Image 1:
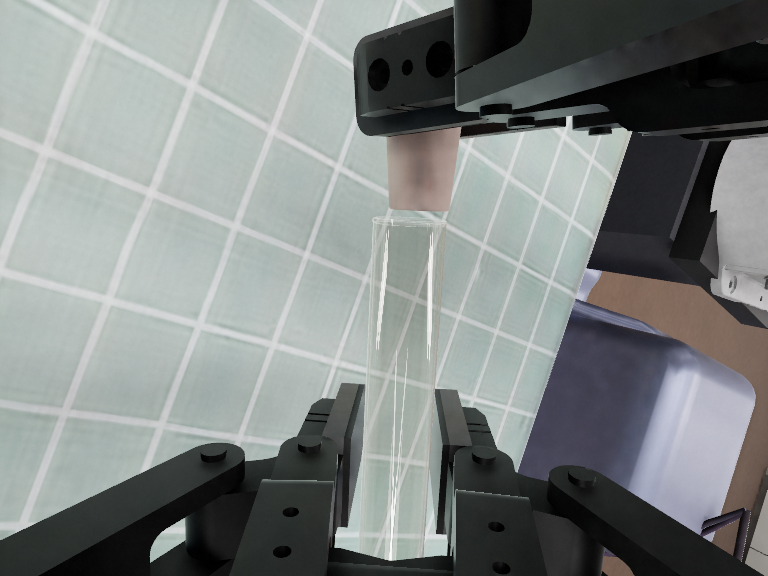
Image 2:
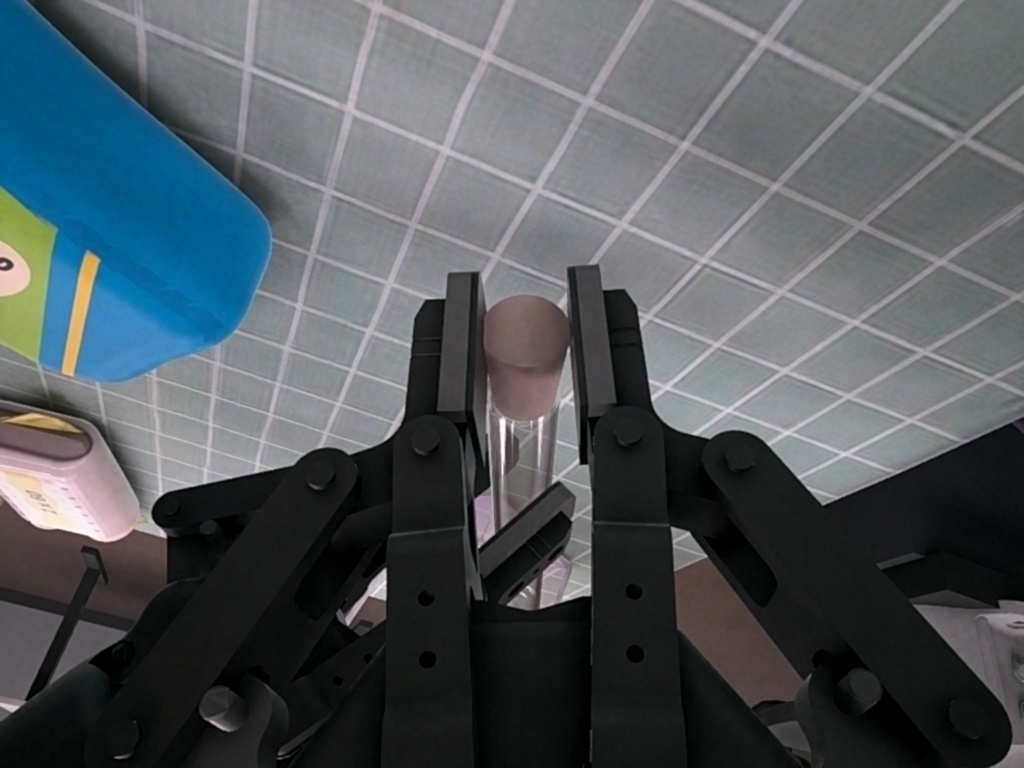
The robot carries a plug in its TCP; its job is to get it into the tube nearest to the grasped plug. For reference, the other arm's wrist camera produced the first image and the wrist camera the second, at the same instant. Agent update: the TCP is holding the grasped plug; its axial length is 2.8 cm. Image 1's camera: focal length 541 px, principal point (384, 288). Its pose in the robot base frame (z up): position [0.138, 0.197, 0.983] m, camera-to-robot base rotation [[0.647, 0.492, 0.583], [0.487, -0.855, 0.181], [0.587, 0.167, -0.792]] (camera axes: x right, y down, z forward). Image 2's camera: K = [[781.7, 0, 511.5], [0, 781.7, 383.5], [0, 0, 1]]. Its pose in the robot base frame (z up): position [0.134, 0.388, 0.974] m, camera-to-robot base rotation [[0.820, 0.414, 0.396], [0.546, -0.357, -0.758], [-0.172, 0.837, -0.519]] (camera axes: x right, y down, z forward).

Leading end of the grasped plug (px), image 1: (419, 210)
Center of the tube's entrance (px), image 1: (409, 219)
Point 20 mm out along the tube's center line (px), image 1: (414, 139)
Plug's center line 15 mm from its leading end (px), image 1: (422, 149)
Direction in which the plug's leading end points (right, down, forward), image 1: [-0.04, 0.99, 0.17]
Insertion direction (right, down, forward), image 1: [-0.05, 0.98, 0.18]
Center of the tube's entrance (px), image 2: (523, 390)
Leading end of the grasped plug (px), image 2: (524, 395)
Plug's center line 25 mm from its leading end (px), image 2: (525, 335)
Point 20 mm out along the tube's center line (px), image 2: (523, 345)
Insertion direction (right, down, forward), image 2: [0.00, 0.52, 0.85]
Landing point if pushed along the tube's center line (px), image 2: (523, 400)
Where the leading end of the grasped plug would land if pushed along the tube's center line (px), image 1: (418, 220)

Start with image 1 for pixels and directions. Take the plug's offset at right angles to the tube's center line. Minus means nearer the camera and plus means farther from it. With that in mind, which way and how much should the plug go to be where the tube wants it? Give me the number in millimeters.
+2 mm

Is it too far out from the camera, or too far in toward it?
Too far in toward the camera, 2 mm.

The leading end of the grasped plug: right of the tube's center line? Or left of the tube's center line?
Right

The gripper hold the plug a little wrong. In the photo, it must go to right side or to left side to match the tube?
Left side

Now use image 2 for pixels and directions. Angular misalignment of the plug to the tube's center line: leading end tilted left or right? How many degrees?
Left, 0.2°
